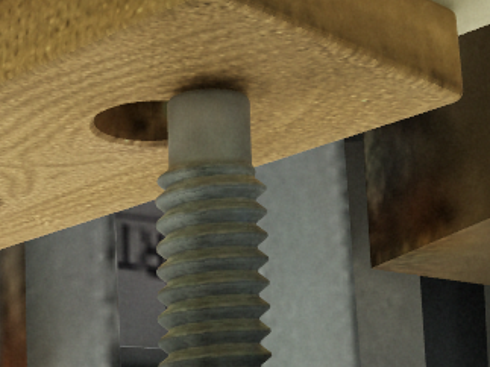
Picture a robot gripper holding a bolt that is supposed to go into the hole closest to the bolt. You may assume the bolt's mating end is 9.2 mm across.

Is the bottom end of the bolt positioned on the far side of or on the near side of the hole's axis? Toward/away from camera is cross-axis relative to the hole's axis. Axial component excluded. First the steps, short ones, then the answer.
Leading end at (208, 97), hole at (154, 124)
Gap along the axis ≈ 0.7 mm
Pushed straight in, it lands at (208, 90)
Its miss has a component of 31.1 px to the near side
Scale that way ≈ 3.42 px/mm
Offset = 31.1 / 3.42 = 9.1 mm
So: near side

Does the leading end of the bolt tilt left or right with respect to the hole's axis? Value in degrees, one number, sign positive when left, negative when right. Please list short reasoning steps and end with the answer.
Leading end at (208, 97)
20 mm back along its center line: (213, 288)
If it were straight, that would be at (216, 283)
The difference has a component of 3.0 px left
At about 10.09 px/mm, that's 3.0 / 10.09 = 0.3 mm
Its rear end leans asin(0.3 / 20) = 1° that way, so its leading end points right
So: -1

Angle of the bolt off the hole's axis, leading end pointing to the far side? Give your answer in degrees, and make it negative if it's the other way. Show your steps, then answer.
If it were straight, the bolt would be seen about 68° from end-on
It's seen about 76° from end-on
Its rear end leans 76 - 68 = 8° to the far side, so its leading end points to the near side
So: -8
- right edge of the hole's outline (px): (215, 121)
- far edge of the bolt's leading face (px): (208, 107)
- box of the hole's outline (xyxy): [93, 102, 215, 144]
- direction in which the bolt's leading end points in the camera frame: [0.01, -0.98, 0.19]
